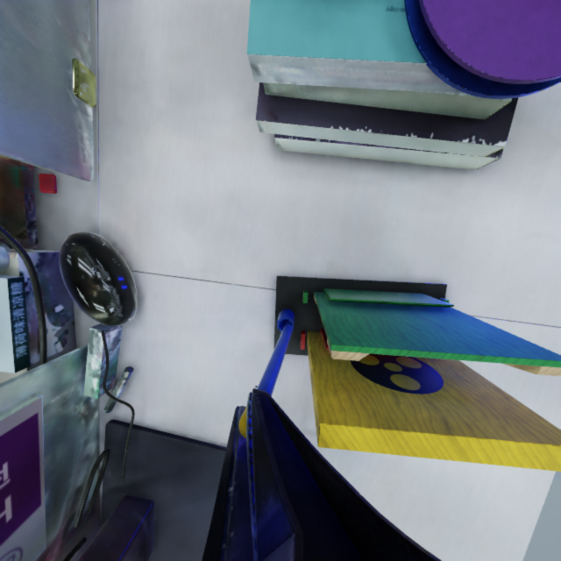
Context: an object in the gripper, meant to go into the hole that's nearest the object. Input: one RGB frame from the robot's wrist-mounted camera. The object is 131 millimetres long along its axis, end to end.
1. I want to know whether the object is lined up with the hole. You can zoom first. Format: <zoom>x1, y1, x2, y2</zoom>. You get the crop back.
<zoom>230, 280, 330, 380</zoom>
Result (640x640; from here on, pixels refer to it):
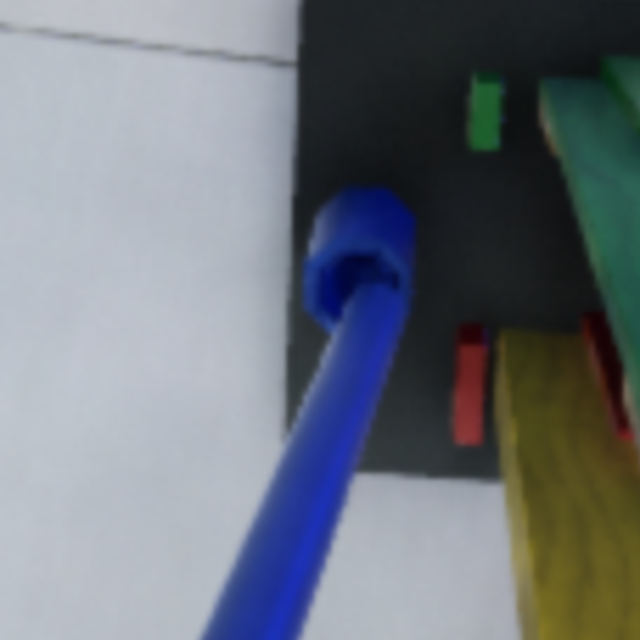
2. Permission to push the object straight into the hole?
No. Tilt the object's tail end 6° right, pivoting on its leading end. Shift the object 3.8 mm left. Then slide it straight in.
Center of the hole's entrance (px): (357, 288)
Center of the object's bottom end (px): (379, 302)
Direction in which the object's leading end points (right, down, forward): [0.18, -0.16, 0.97]
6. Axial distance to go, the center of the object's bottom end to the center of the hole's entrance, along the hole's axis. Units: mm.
Unclear at this size: roughly 0 to 19 mm. A closer look would help.
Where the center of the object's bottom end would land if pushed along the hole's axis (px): (380, 295)
